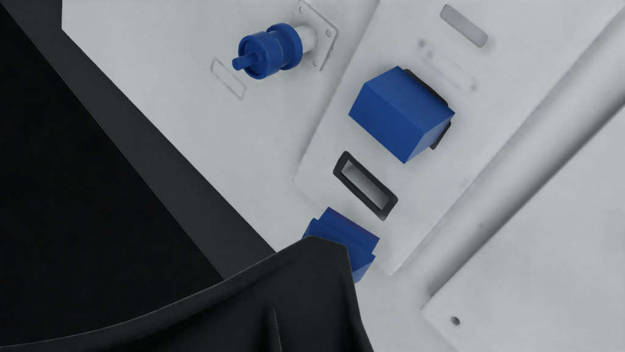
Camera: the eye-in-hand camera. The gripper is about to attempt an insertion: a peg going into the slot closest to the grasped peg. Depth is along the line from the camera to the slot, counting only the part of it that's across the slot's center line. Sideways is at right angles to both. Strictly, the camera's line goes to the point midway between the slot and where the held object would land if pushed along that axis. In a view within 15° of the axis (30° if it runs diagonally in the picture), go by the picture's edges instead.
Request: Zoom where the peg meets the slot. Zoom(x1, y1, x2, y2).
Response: zoom(300, 140, 450, 290)
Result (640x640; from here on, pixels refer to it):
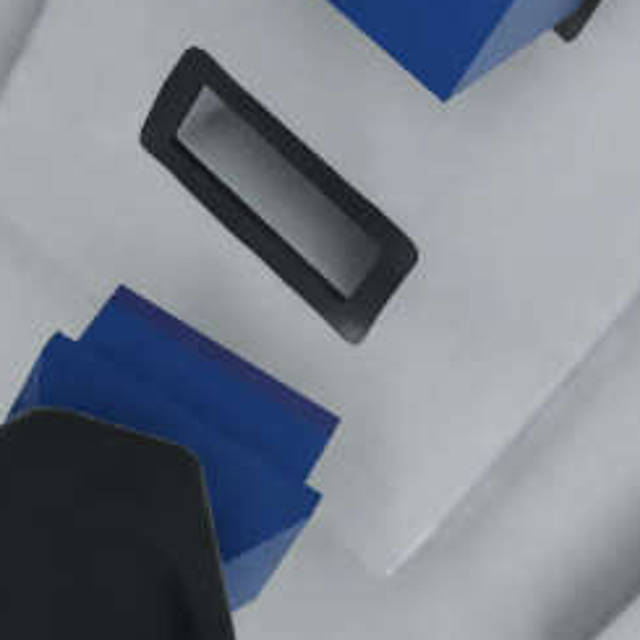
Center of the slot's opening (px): [272, 193]
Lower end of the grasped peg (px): [212, 380]
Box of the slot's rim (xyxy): [166, 79, 385, 307]
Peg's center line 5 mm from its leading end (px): [187, 417]
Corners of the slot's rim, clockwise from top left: [202, 79], [385, 249], [343, 307], [166, 140]
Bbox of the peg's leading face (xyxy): [87, 282, 341, 477]
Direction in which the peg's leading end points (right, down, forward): [0.41, -0.46, 0.79]
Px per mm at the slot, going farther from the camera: 9.1
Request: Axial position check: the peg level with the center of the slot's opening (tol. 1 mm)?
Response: No
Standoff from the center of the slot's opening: 1.66 cm
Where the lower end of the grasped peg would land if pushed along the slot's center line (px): [340, 282]
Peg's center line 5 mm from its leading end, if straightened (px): [170, 412]
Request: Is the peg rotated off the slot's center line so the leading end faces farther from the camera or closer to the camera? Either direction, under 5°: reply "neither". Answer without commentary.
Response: Farther
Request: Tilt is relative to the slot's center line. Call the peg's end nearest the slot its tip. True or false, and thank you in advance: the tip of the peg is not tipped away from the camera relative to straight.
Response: False
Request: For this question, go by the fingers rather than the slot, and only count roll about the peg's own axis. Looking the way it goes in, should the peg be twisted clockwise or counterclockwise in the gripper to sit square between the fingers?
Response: It should be twisted clockwise in the gripper.
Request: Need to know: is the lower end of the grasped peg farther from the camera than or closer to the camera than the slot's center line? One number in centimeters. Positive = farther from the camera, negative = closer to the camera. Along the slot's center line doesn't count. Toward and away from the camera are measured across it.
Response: -0.02
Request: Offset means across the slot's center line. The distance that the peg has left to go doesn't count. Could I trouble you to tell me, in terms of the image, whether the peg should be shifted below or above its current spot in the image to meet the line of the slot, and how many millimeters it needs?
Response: Above, 8.6 mm
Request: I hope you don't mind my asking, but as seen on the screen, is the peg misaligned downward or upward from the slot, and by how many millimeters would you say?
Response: Downward, 8.6 mm
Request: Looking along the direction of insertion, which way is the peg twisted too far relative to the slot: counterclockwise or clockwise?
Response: counterclockwise
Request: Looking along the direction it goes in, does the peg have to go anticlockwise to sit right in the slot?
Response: No
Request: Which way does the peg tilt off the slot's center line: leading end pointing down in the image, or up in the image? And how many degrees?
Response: Up, 12°
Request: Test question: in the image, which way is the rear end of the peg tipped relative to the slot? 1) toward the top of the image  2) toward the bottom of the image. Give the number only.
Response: 2
